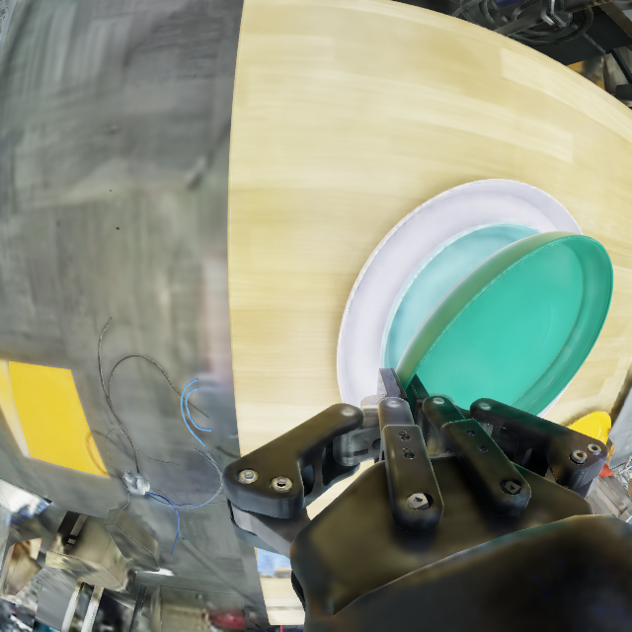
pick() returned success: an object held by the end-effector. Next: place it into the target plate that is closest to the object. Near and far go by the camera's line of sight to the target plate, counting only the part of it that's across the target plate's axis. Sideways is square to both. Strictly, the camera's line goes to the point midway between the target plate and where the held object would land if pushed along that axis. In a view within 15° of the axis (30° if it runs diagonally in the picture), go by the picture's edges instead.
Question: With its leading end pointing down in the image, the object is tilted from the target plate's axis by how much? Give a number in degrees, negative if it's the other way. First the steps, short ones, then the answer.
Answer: Leading end at (501, 351)
20 mm back along its center line: (519, 371)
If it were straight, that would be at (518, 366)
The difference has a component of 3.9 px down in the image
At about 1.61 px/mm, that's 3.9 / 1.61 = 2.4 mm
Its back end leans asin(2.4 / 20) = 7° that way, so its leading end points up in the image
=> -7
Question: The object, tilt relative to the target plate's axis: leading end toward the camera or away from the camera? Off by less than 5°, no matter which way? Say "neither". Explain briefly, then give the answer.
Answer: If it were straight, the object would be seen about 46° from end-on
It's seen about 62° from end-on
Its back end leans 62 - 46 = 16° away from the camera, so its leading end points toward the camera
=> toward
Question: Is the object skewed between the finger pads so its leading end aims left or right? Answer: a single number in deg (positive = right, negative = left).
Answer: -17
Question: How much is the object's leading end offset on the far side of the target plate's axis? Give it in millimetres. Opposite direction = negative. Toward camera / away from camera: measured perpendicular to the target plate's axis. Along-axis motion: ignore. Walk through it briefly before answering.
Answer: Leading end at (501, 351), target plate at (497, 347)
Gap along the axis ≈ 25.3 mm
Pushed straight in, it lands at (482, 336)
Its miss has a component of 18.2 px toward the camera
Scale that way ≈ 0.97 px/mm
Offset = 18.2 / 0.97 = 18.8 mm
=> -18.8
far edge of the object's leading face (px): (537, 377)
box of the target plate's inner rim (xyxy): [385, 225, 576, 441]
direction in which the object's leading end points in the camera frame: [-0.24, -0.56, 0.79]
